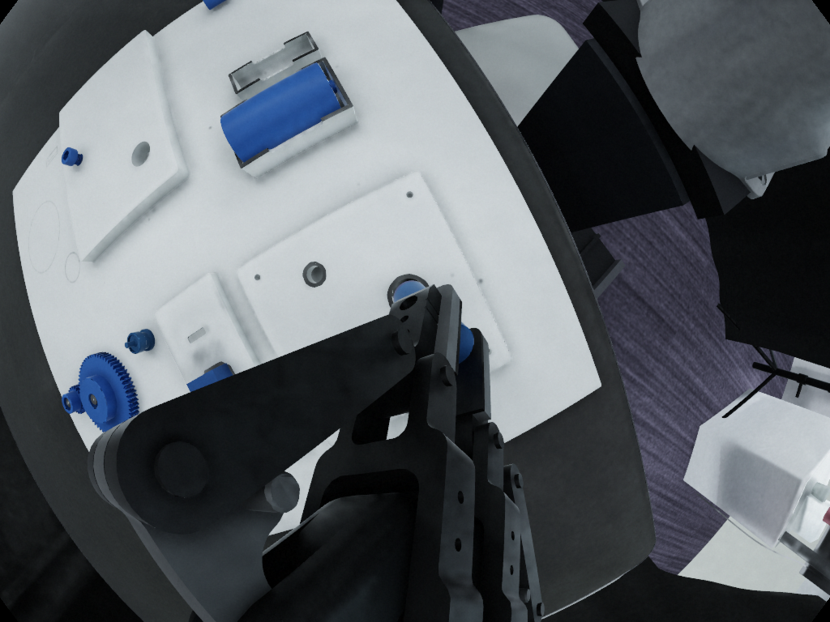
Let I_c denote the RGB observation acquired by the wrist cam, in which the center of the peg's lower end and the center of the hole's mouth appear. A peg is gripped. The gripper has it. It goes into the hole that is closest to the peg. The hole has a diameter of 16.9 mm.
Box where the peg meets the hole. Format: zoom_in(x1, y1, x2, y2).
zoom_in(350, 250, 450, 350)
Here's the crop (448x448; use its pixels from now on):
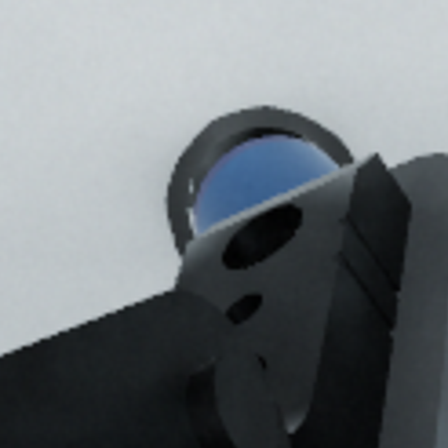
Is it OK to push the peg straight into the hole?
Not yet. Swing the peg's rear end 15° left and 16° up in the image, pivoting on its leading end. Then guide it straight in.
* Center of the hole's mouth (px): (265, 204)
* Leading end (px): (269, 210)
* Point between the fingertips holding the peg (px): (420, 379)
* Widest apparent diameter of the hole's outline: 155 px
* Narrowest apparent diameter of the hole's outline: 152 px
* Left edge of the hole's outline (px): (187, 204)
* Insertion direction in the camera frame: [-0.03, -0.09, 1.00]
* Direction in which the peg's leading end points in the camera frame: [-0.29, -0.36, 0.88]
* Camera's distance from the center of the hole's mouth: 17.3 cm
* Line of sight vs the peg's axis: 26°
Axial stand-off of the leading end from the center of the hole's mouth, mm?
Hard to tell from nearly end-on: about 1 to 20 mm. A look from the side would help.
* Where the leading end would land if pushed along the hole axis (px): (267, 202)
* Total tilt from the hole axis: 23°
